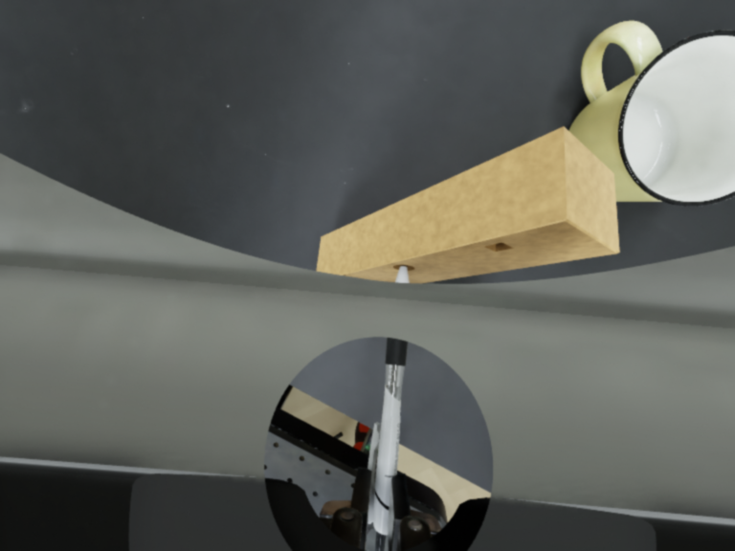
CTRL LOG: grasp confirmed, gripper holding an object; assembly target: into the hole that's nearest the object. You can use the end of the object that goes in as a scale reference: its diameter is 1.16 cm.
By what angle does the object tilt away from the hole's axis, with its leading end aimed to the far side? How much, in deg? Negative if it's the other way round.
-1
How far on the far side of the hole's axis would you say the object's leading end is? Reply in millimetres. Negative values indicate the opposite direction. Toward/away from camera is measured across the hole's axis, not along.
-3.4
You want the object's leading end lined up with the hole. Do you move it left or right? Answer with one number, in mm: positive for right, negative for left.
+0.3
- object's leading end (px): (403, 266)
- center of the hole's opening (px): (403, 267)
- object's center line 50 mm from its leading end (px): (395, 358)
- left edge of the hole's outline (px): (393, 266)
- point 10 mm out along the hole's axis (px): (402, 285)
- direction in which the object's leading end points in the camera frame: [0.10, -0.97, 0.21]
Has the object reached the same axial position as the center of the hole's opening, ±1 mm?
yes
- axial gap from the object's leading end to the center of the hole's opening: 0.3 mm
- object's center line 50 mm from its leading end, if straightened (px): (396, 358)
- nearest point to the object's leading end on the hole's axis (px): (403, 268)
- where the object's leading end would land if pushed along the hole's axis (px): (403, 266)
